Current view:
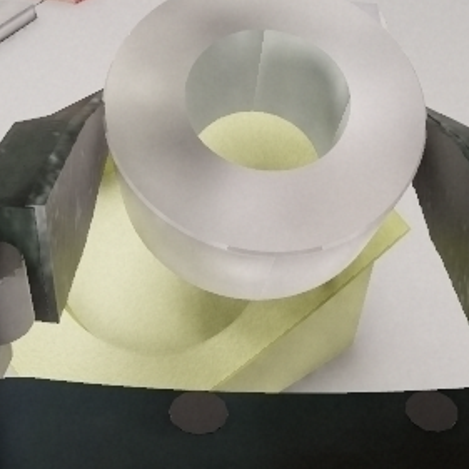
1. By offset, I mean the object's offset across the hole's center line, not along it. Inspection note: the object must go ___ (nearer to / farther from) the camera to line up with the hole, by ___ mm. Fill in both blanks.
Nearer to, 8.8 mm
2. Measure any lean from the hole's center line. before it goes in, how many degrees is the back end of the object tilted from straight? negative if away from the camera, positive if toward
-4.4°
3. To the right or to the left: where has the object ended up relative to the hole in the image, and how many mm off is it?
To the right, 25.2 mm
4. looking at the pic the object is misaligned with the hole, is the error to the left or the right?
to the right
